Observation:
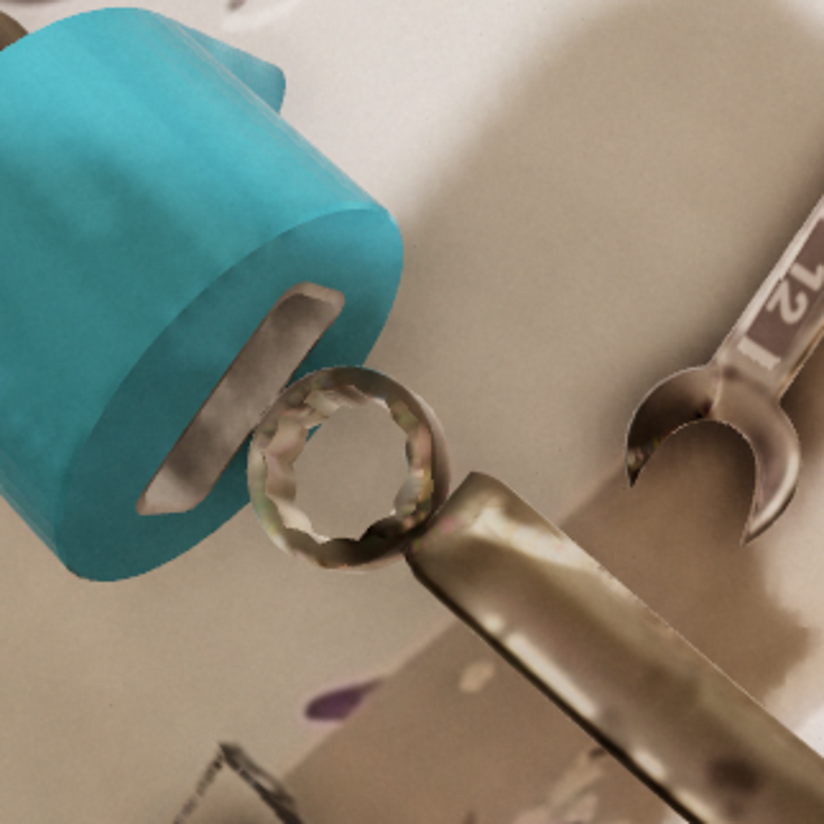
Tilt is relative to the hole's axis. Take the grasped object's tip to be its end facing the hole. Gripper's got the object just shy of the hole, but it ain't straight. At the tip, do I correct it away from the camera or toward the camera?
Toward
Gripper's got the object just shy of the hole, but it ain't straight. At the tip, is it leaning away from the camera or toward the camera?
Away
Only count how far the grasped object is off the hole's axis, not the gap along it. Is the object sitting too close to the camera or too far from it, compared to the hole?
Too far
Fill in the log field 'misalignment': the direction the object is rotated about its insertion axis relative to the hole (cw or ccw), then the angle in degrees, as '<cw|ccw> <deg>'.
cw 8
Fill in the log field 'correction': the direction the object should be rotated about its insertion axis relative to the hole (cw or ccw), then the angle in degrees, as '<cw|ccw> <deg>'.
ccw 8
